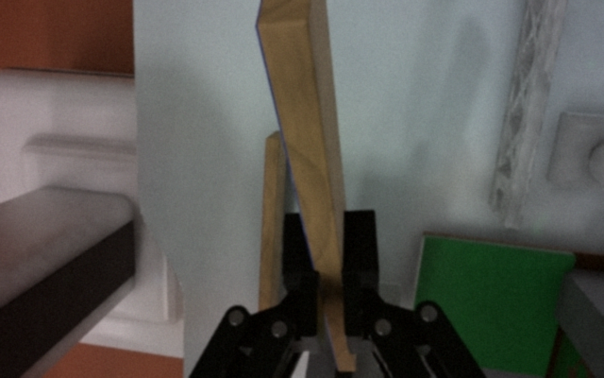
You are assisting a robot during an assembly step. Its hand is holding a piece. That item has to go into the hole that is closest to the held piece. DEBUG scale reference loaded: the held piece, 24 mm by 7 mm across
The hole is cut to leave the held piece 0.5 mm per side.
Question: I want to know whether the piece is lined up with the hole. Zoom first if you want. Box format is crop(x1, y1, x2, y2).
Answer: crop(240, 118, 500, 378)
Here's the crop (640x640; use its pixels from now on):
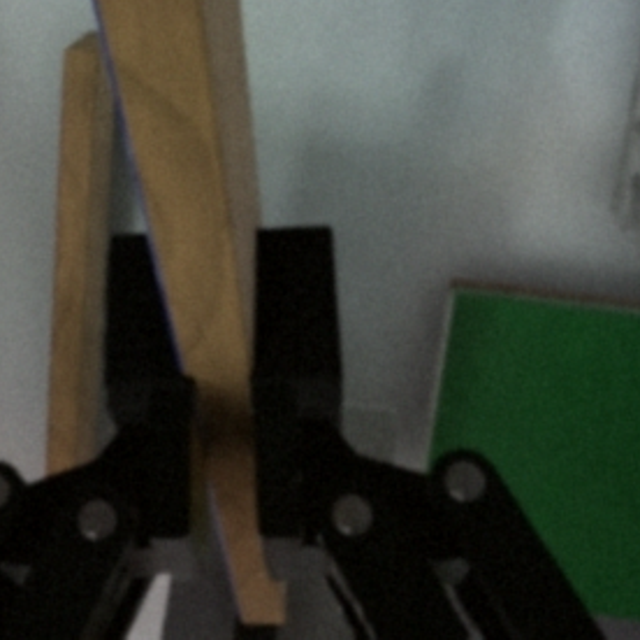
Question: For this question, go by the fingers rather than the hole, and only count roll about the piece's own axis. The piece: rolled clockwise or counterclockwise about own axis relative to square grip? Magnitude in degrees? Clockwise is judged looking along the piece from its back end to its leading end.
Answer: 3° clockwise
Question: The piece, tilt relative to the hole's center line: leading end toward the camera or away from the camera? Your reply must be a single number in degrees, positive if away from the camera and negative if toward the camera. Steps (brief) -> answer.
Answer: Leading end at (264, 546)
50 mm back along its center line: (243, 409)
If it were straight, that would be at (283, 380)
The difference has a component of 32.7 px toward the camera
At about 6.99 px/mm, that's 32.7 / 6.99 = 4.7 mm
Its back end leans asin(4.7 / 50) = 5° that way, so its leading end points away from the camera
Answer: 5
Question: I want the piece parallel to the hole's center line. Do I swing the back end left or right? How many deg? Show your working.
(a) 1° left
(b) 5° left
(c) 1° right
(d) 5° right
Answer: Leading end at (264, 546)
50 mm back along its center line: (243, 409)
If it were straight, that would be at (283, 380)
The difference has a component of 36.6 px left
At about 8.03 px/mm, that's 36.6 / 8.03 = 4.6 mm
Its back end leans asin(4.6 / 50) = 5° that way, so its leading end points right
Answer: d
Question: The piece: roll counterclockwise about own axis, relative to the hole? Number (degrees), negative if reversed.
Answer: 5
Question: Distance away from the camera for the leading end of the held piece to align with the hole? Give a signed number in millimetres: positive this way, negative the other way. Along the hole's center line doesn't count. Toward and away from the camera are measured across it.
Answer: 0.1
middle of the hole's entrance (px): (261, 571)
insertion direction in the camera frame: [0.02, 0.66, 0.75]
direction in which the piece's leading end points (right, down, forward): [0.13, 0.59, 0.80]
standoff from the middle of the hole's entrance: 10.2 mm
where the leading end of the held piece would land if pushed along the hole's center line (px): (261, 571)
